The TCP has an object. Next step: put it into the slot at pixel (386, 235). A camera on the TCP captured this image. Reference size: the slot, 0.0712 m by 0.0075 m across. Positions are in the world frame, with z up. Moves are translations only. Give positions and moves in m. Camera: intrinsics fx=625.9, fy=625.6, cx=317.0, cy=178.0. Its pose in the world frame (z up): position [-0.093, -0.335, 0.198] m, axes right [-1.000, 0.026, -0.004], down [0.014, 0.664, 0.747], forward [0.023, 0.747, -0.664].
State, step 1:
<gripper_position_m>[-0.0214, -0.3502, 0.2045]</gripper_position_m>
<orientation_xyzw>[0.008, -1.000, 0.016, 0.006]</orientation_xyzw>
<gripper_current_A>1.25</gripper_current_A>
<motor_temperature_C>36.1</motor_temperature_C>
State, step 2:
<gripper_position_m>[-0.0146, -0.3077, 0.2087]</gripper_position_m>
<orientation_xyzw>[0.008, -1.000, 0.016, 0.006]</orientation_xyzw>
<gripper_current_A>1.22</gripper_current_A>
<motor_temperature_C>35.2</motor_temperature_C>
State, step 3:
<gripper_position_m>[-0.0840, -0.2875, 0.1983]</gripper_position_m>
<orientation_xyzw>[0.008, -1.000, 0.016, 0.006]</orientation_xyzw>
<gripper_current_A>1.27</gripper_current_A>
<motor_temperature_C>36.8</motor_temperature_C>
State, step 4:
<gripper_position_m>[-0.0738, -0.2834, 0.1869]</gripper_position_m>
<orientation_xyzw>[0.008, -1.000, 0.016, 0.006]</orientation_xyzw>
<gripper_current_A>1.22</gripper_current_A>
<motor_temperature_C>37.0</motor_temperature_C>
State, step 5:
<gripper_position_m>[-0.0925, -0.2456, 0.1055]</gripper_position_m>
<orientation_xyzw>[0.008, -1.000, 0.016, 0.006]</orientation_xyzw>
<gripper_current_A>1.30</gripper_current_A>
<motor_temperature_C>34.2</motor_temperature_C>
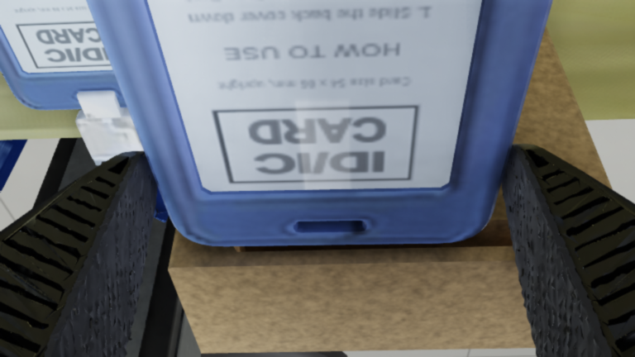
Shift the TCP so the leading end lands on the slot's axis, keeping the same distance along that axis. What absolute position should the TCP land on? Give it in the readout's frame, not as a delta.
[-0.1054, -0.2458, 0.1027]
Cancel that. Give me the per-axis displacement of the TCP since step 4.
[-0.0187, 0.0378, -0.0814]
